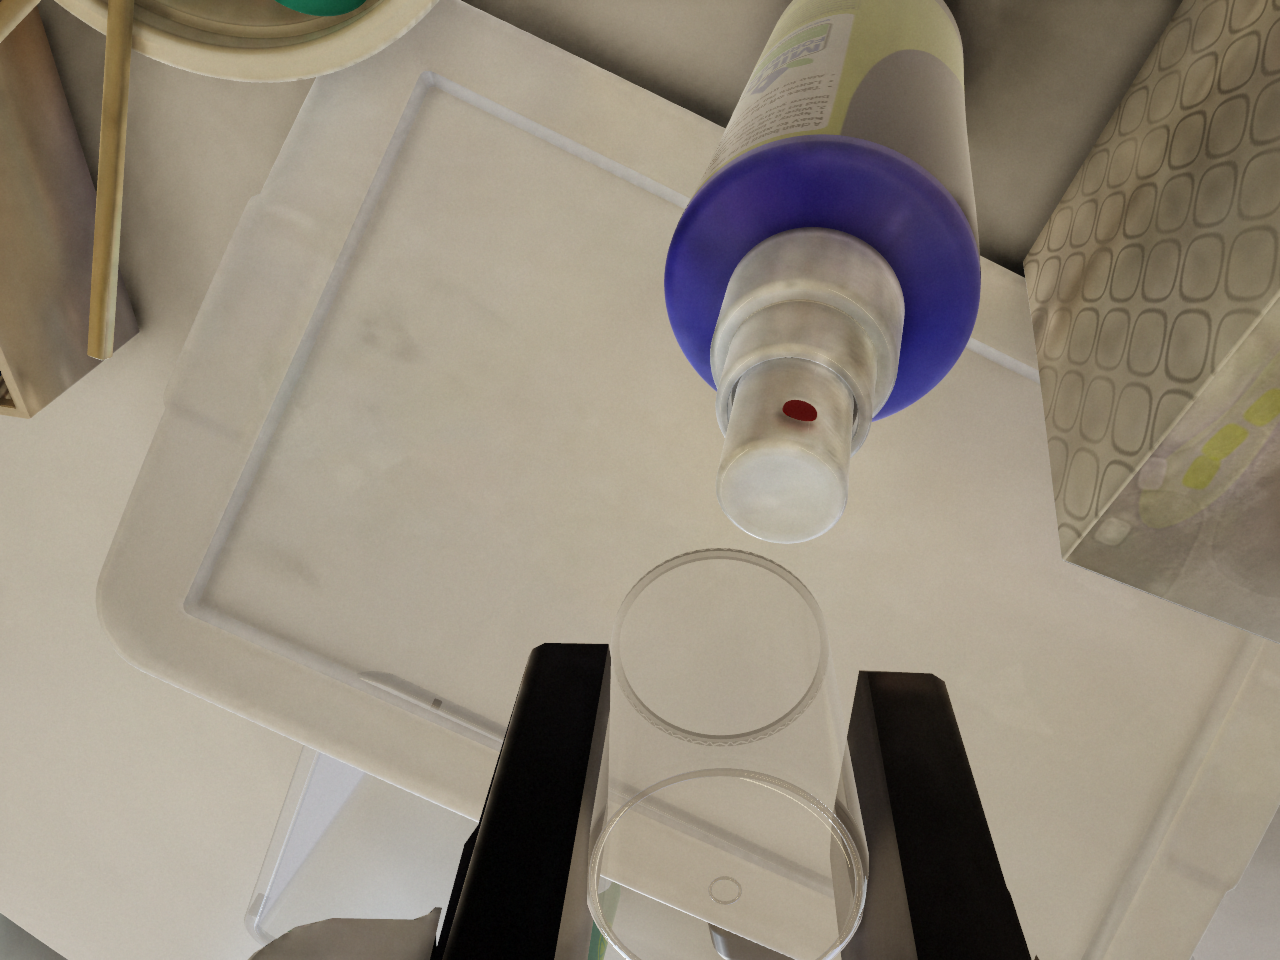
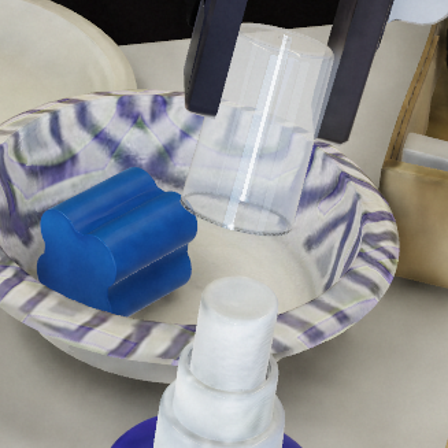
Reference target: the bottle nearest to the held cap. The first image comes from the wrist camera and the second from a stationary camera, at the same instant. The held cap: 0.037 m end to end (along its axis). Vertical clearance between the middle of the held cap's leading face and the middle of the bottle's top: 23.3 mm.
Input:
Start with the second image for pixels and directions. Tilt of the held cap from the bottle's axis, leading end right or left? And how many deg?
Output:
Left, 7°
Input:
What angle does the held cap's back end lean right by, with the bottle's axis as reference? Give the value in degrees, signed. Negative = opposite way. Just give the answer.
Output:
7
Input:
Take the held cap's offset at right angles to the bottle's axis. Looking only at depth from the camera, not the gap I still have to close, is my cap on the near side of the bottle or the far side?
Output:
It's on the near side.
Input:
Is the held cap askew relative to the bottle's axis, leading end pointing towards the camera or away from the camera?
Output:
Towards
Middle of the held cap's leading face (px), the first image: (719, 648)
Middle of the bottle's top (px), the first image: (779, 496)
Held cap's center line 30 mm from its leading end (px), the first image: (723, 829)
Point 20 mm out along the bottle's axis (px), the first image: (757, 609)
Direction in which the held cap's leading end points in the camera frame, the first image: [0.06, -0.32, 0.95]
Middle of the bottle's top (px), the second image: (240, 297)
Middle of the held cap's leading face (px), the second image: (236, 214)
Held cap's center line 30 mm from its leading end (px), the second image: (274, 72)
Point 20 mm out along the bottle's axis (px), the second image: (251, 219)
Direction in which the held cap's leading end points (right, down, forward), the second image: [-0.25, 0.93, 0.27]
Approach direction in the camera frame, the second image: [-0.10, 0.81, 0.58]
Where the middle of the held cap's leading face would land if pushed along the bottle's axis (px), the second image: (224, 306)
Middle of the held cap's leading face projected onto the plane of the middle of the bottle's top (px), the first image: (749, 514)
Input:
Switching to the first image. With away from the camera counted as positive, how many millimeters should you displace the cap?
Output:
-3.7 mm
